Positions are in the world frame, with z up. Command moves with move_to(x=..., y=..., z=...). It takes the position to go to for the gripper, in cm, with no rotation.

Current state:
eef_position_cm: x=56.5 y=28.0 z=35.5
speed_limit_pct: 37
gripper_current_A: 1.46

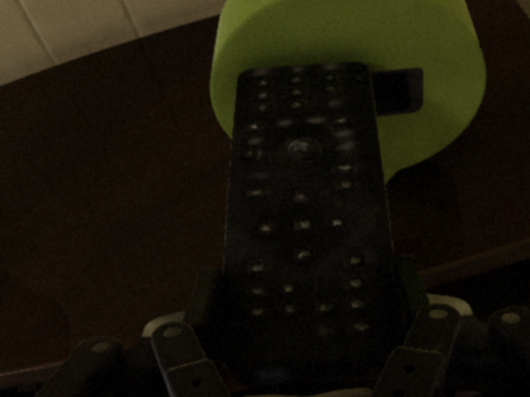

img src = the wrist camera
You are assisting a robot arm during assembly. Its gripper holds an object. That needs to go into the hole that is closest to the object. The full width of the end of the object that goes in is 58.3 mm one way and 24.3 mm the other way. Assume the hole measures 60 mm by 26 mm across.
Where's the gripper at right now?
x=56.5 y=28.0 z=35.5
